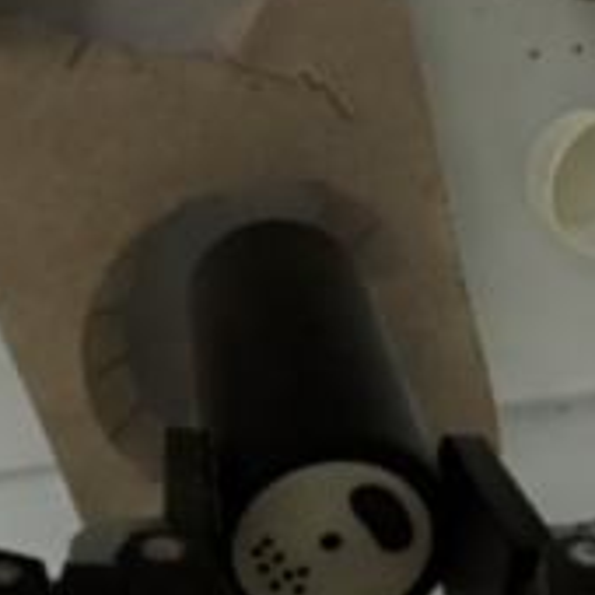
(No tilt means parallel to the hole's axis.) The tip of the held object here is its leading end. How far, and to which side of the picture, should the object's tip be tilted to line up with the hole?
10° to the left
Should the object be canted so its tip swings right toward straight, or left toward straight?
Left
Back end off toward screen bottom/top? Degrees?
Toward screen bottom, 3°
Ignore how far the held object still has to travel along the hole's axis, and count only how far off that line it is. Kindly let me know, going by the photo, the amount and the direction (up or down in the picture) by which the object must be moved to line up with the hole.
Down, 12.7 mm
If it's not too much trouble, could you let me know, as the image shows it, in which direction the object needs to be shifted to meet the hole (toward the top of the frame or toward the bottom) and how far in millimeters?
Toward the bottom of the frame, 12.7 mm
